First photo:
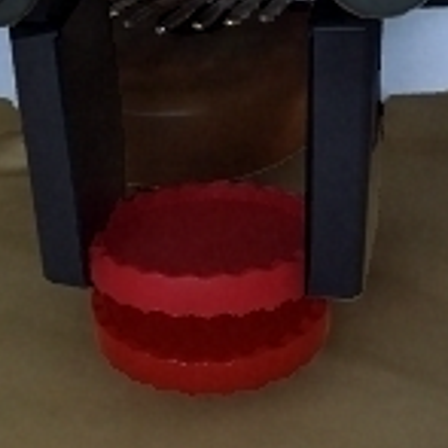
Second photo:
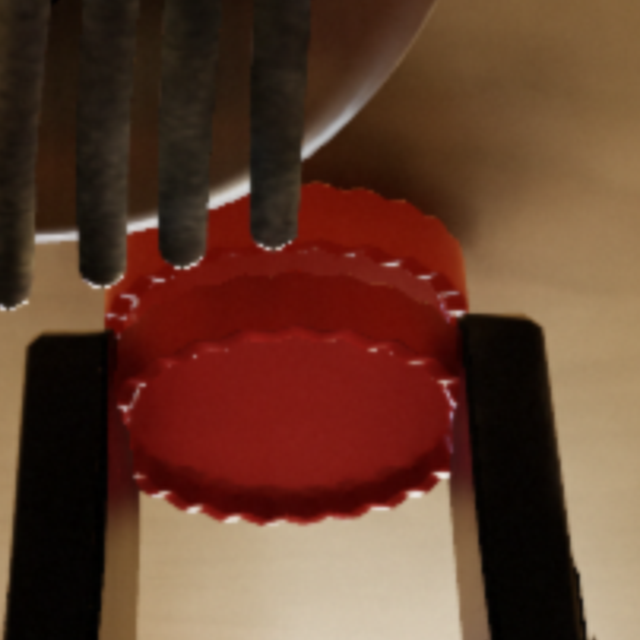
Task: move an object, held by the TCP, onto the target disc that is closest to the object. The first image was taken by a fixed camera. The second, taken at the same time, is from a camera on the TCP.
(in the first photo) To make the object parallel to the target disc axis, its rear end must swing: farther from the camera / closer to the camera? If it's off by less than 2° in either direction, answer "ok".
closer
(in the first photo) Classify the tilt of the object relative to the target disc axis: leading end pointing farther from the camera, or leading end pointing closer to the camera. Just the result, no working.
closer
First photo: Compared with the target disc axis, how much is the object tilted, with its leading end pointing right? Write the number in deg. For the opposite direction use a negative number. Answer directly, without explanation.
-1
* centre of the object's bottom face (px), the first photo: (206, 265)
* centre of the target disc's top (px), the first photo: (207, 289)
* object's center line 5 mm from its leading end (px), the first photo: (206, 231)
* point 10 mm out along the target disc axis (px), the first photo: (205, 228)
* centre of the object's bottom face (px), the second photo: (289, 377)
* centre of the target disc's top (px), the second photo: (287, 332)
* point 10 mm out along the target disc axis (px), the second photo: (290, 439)
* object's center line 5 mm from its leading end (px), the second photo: (290, 427)
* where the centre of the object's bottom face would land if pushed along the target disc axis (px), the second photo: (287, 333)
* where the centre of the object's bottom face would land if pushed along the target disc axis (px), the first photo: (207, 290)
